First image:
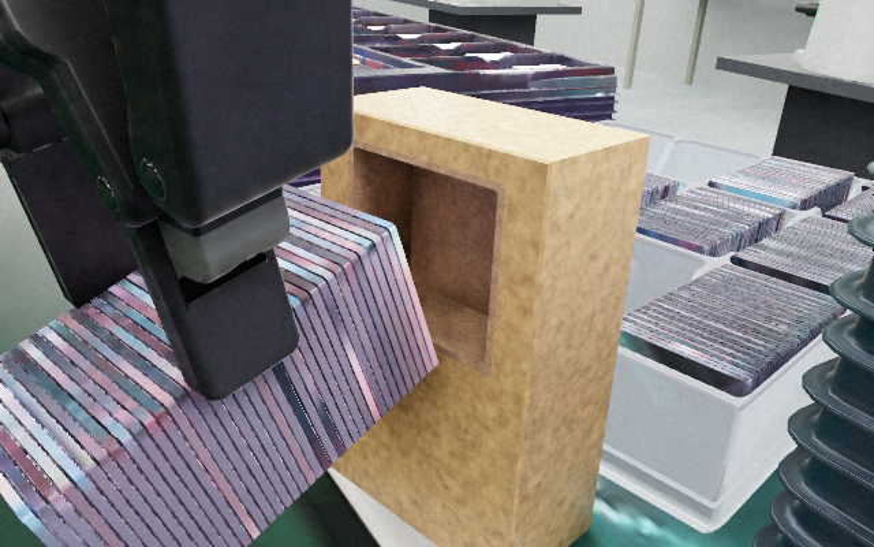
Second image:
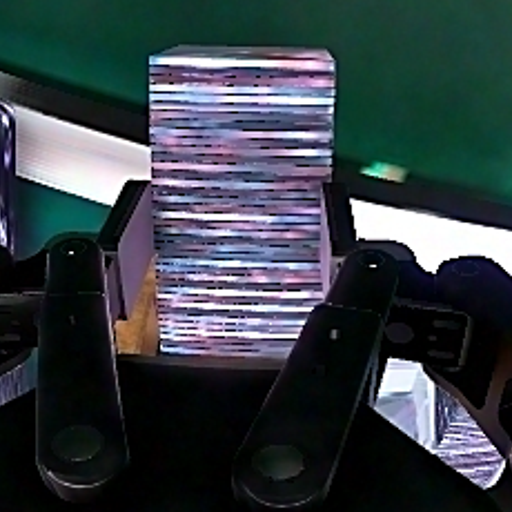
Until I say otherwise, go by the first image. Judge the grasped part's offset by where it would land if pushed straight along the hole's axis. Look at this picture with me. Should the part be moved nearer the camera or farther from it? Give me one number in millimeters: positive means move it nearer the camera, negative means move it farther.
+12 mm

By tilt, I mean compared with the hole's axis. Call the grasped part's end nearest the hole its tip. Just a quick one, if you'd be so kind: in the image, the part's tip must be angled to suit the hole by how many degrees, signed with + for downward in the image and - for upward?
+18°

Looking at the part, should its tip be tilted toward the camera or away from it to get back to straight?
away

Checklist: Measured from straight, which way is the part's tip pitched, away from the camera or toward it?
The tip is pitched 10° toward the camera.
